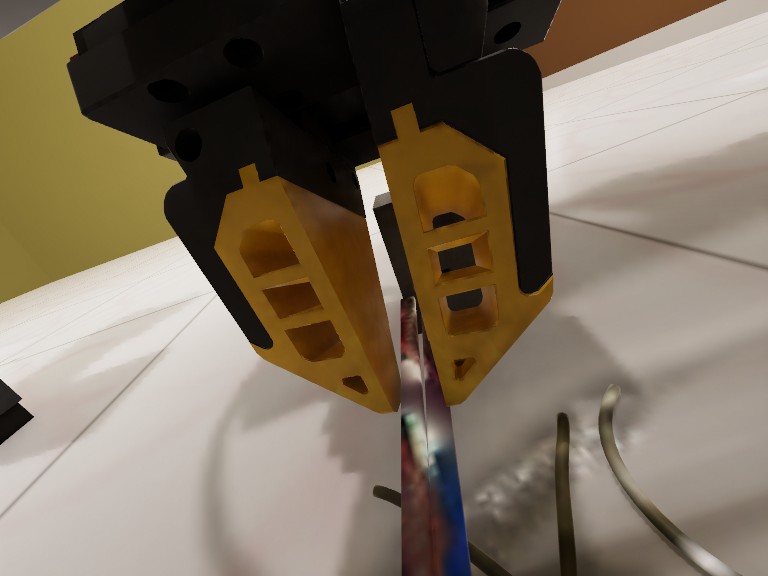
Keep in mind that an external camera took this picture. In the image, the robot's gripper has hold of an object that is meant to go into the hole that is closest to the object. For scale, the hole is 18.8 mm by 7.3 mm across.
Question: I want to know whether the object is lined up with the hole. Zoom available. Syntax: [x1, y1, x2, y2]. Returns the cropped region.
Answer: [310, 230, 470, 390]
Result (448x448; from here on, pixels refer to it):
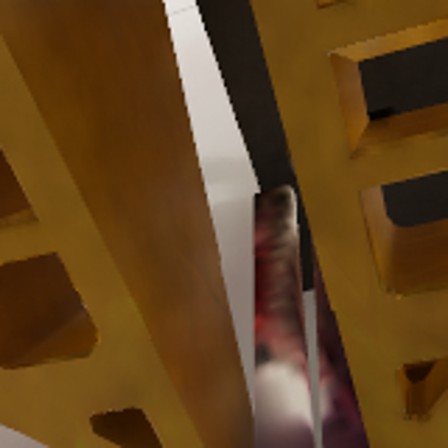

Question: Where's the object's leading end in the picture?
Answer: (301, 189)

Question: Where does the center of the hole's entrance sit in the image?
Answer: (345, 141)

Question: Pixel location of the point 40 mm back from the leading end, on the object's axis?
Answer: (316, 395)

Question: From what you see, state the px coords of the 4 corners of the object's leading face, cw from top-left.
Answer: (251, 193), (347, 169), (353, 185), (257, 210)

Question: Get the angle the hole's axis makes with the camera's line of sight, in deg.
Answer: 25 degrees

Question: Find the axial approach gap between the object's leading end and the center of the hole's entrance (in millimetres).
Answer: 11.2 mm

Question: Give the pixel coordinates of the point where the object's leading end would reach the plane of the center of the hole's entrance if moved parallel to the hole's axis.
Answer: (295, 157)

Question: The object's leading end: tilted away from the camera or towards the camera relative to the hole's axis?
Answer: Towards

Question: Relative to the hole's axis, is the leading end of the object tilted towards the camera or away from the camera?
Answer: Towards

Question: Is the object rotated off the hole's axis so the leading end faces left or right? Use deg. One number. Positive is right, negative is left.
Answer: +4

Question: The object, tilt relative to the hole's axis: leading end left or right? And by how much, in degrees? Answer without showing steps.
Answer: Right, 4 degrees

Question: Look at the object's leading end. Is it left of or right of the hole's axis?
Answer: Left
